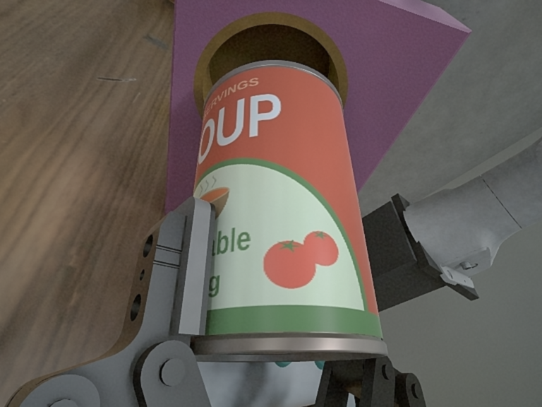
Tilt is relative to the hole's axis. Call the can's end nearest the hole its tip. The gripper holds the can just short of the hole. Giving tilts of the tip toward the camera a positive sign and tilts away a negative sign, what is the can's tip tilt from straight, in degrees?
+13°
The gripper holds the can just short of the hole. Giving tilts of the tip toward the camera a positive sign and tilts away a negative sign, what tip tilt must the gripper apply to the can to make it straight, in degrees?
-13°
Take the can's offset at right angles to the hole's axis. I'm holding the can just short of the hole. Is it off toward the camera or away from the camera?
It's off away from the camera.
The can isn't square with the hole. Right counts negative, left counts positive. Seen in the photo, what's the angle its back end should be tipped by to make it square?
-2°
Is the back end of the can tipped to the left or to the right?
left
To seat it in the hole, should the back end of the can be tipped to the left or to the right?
right
